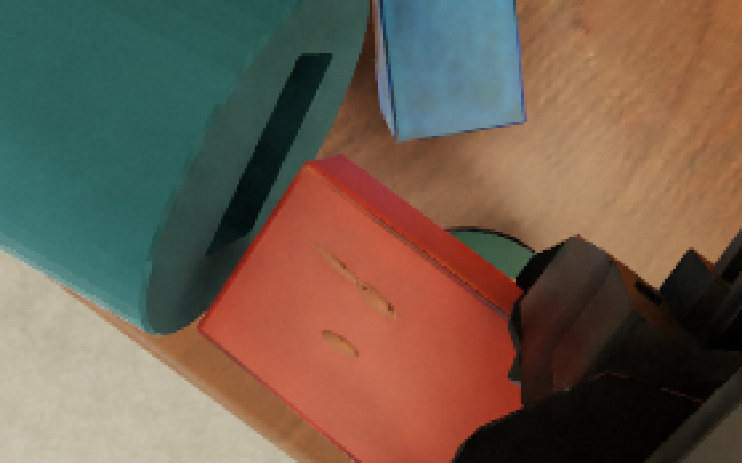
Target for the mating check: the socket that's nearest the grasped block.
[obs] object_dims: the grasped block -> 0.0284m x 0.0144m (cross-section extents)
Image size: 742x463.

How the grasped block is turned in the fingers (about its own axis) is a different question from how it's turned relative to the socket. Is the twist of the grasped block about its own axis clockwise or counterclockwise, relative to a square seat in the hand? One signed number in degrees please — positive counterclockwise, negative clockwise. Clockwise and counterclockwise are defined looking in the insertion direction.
-0.7
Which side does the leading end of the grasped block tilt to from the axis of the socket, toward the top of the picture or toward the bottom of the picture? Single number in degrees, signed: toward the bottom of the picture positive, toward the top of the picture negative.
-9.1
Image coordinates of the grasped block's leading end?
(270,236)
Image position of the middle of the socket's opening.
(273,149)
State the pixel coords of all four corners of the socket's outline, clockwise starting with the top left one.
(299,54), (335,53), (250,232), (203,258)
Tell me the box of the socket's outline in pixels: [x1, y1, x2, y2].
[203, 53, 335, 258]
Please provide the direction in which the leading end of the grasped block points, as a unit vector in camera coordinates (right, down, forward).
[-0.81, -0.55, 0.20]
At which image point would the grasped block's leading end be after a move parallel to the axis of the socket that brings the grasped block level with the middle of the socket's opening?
(237,218)
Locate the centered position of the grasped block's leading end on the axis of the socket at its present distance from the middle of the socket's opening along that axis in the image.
(305,166)
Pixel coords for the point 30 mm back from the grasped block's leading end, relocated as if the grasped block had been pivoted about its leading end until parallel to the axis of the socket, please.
(457,336)
